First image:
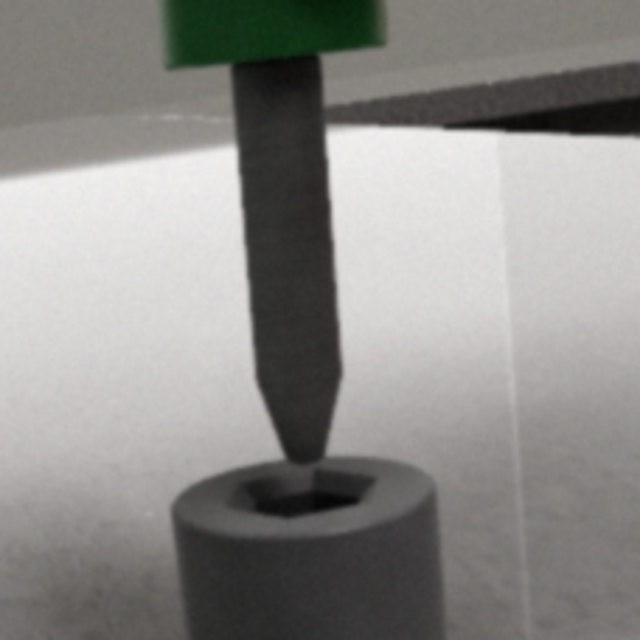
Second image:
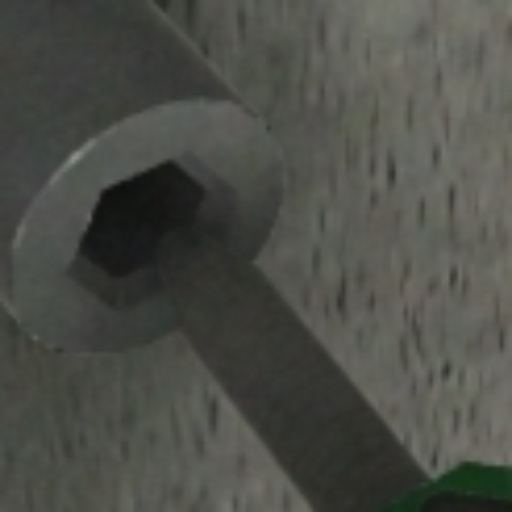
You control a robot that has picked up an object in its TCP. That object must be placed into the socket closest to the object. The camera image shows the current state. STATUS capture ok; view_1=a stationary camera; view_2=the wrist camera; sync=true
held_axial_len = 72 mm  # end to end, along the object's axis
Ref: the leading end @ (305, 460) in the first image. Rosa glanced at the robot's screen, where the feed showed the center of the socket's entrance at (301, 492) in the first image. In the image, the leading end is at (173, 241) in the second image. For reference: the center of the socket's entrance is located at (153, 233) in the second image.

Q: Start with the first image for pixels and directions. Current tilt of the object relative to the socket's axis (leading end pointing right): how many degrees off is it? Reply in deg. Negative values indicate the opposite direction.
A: -1
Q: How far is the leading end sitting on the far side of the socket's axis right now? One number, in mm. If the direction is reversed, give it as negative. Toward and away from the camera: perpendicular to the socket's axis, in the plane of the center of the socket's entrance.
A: -1.7
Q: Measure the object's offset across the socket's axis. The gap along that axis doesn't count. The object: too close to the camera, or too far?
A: Too close
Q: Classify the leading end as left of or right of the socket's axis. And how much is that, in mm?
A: 0.6 mm right
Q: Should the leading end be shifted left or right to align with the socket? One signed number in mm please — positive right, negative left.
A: -0.6
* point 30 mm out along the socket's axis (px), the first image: (264, 127)
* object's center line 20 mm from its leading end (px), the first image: (286, 214)
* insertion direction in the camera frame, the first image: [0.13, 0.96, 0.23]
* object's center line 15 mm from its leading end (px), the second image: (284, 382)
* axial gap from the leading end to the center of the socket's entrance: 3.2 mm
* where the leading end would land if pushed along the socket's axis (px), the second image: (151, 215)
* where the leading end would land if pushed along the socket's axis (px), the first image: (309, 497)
